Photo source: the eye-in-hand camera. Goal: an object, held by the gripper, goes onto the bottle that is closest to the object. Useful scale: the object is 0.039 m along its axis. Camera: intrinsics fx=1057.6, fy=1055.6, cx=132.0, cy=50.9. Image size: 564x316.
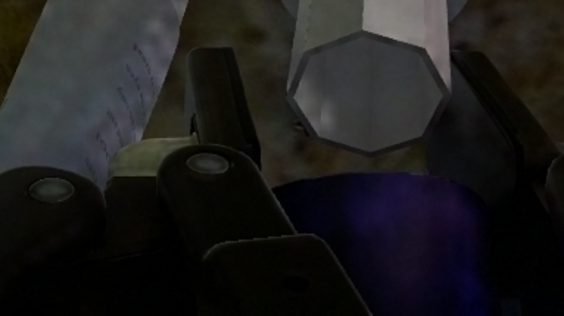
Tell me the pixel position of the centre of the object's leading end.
(357, 217)

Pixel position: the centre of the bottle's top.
(367, 96)

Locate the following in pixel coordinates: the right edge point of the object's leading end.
(486, 211)

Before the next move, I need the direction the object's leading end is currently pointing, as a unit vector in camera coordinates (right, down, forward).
[0.02, -0.87, 0.48]

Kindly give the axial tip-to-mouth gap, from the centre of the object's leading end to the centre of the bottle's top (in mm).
14

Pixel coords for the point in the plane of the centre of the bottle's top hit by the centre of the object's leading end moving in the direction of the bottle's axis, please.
(360, 151)

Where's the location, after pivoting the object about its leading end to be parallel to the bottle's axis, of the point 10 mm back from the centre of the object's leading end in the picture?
(355, 269)

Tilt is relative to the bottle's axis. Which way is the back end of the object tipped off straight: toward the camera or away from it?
The back end is tipped away from the camera.

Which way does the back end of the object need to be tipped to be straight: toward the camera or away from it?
The back end needs to be tipped toward the camera.

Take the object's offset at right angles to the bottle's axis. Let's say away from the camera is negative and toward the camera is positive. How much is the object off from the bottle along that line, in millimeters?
-11 mm

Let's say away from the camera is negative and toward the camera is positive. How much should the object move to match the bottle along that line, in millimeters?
+11 mm

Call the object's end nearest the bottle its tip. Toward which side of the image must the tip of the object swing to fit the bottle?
Right

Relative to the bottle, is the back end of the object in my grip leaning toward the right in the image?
Yes
